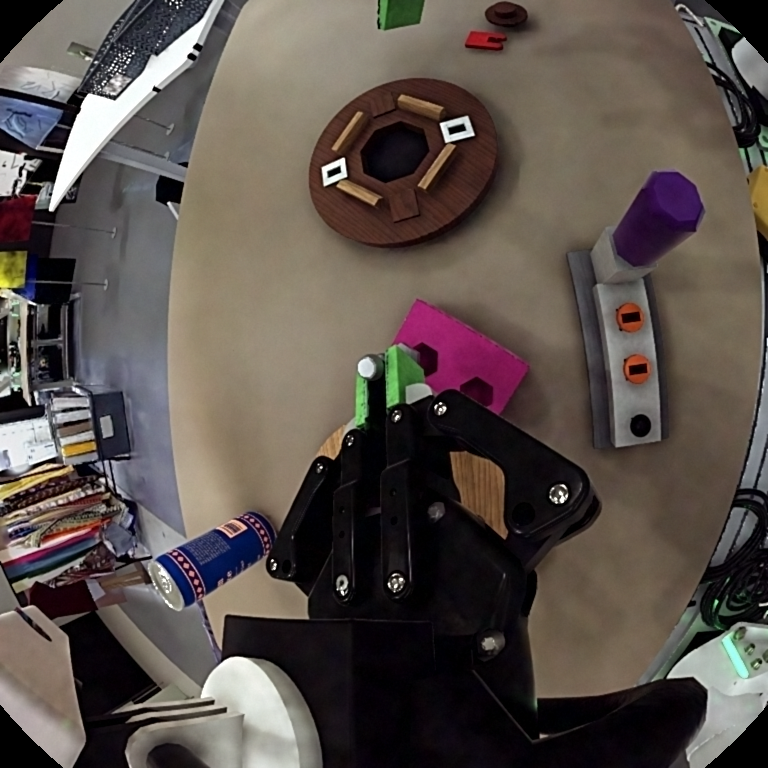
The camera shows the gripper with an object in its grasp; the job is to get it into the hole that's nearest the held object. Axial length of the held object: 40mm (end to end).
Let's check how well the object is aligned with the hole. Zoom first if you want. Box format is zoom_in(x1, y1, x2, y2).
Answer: zoom_in(350, 290, 460, 400)
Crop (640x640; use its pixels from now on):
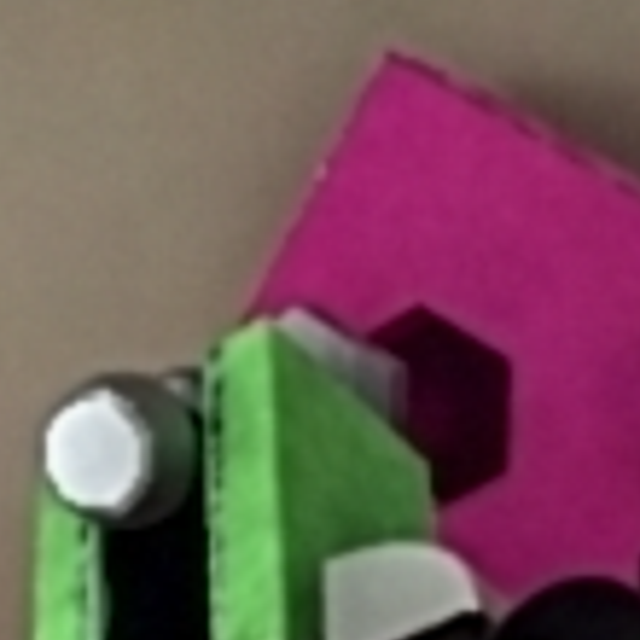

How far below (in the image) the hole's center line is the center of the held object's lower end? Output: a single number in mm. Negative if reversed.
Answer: -0.2

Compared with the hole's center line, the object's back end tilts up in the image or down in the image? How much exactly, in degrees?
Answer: 0 degrees
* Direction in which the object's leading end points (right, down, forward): [0.46, -0.11, 0.88]

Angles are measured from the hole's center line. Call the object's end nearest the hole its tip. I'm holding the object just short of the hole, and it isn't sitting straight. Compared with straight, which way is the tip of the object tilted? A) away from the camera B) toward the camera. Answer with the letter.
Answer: B

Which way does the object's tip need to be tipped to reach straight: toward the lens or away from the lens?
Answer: Away from the lens, by 4°.
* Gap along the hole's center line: 29.7 mm
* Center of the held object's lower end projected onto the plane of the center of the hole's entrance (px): [417, 411]
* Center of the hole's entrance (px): [417, 412]
